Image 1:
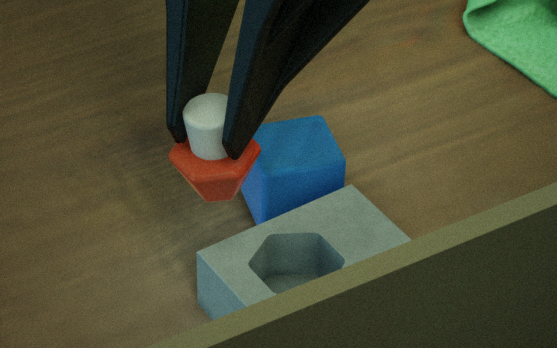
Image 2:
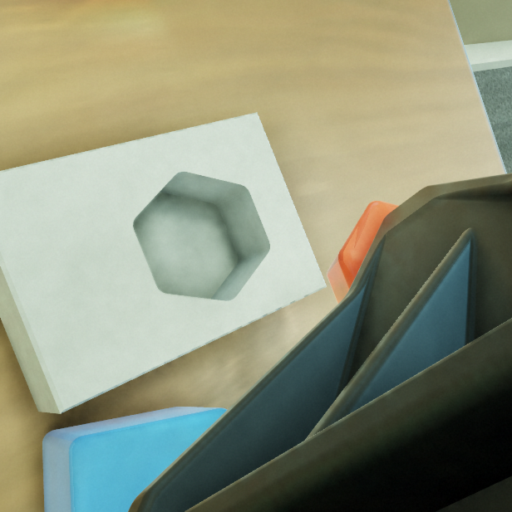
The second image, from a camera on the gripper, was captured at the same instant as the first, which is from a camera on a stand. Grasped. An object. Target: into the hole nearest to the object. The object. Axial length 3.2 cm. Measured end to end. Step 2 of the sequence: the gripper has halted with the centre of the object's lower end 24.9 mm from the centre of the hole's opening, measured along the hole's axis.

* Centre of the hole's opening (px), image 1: [296, 262]
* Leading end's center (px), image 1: [218, 187]
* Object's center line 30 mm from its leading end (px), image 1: [210, 114]
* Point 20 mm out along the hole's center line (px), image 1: [298, 216]
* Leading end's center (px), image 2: [355, 279]
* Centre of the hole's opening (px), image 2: [206, 236]
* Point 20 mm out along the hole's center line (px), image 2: [241, 217]
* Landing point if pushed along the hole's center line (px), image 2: [300, 293]
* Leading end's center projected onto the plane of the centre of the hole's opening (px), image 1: [218, 244]
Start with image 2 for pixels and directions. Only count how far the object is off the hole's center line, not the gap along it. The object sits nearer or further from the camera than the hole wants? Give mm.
Further, 17.6 mm.
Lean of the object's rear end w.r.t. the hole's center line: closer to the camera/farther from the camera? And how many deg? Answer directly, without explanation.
Farther, 4°
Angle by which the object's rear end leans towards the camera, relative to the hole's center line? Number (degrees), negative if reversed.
-4
